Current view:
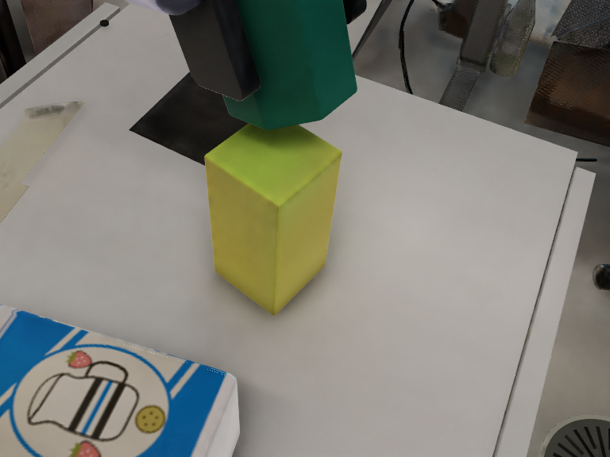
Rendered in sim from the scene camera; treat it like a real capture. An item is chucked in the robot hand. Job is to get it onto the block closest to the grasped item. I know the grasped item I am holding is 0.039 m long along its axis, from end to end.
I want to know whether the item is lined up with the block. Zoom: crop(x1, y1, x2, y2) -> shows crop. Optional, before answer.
crop(140, 0, 500, 360)
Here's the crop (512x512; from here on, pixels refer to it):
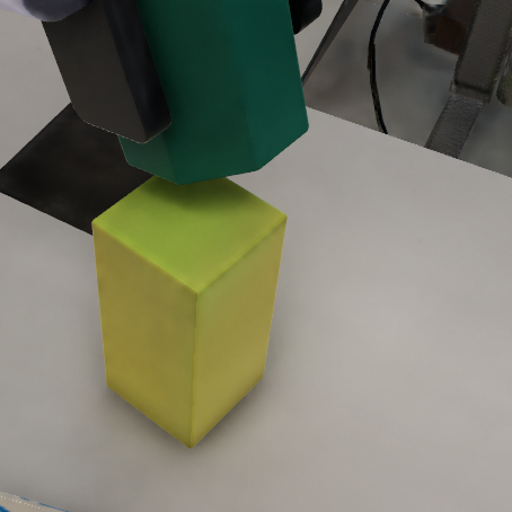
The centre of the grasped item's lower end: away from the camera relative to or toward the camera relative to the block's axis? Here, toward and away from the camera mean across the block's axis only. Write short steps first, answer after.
Leading end at (215, 127), block at (190, 216)
Gap along the axis ≈ 10.9 mm
Pushed straight on, it lands at (213, 167)
Its miss has a component of 50.1 px away from the camera
Scale that way ≈ 3.25 px/mm
Offset = 50.1 / 3.25 = 15.4 mm
Answer: away
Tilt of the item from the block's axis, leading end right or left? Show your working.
Leading end at (215, 127)
20 mm back along its center line: (193, 40)
If it were straight, that would be at (220, 44)
The difference has a component of 27.1 px left
At about 5.22 px/mm, that's 27.1 / 5.22 = 5.2 mm
Its top leans asin(5.2 / 20) = 15° that way, so its leading end points right
Answer: right
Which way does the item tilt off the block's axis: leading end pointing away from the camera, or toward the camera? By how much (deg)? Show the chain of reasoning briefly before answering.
If it were straight, the item would be seen about 51° from end-on
It's seen about 58° from end-on
Its top leans 58 - 51 = 7° away from the camera, so its leading end points toward the camera
Answer: toward, 7°
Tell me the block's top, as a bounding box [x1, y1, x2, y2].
[88, 149, 291, 294]
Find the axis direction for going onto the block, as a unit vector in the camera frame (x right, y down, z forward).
[-0.06, 0.62, 0.78]
